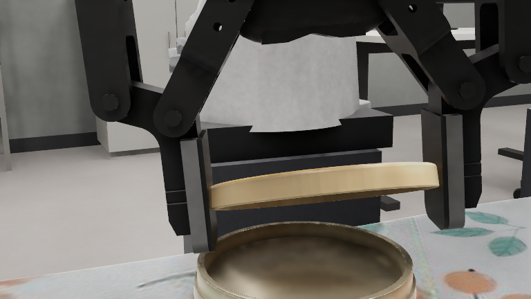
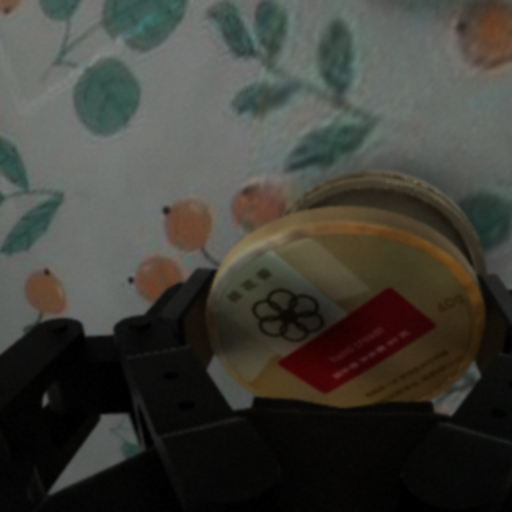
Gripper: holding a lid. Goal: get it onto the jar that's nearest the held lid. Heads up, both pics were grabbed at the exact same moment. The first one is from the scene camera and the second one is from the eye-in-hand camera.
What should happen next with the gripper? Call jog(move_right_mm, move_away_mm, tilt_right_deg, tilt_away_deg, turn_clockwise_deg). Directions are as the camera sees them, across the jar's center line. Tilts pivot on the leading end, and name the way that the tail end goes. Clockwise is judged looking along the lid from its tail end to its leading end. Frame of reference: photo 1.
jog(-6.3, -1.3, 6, -19, 0)

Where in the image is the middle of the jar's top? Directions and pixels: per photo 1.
[303, 256]

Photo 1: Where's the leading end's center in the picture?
[322, 199]

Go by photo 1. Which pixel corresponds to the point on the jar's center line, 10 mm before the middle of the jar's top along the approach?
[303, 228]

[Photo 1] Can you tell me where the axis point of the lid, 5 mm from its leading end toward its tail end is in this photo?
[321, 184]

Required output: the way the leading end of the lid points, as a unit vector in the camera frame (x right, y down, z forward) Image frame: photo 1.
[0.10, 0.99, -0.12]

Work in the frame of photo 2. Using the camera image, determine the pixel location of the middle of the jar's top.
[371, 295]

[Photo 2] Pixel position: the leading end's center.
[345, 322]

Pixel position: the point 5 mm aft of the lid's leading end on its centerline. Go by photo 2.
[345, 335]

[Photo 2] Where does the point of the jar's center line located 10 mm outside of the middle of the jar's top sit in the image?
[370, 307]

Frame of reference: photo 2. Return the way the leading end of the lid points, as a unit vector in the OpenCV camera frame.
[0.05, -0.46, 0.89]

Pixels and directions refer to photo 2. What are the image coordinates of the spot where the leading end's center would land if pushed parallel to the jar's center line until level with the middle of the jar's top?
[351, 296]

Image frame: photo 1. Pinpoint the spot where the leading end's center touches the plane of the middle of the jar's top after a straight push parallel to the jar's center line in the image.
[322, 255]

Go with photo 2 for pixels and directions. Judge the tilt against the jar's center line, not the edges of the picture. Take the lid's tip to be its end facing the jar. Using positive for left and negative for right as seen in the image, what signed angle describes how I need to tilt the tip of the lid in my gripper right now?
-6.3°
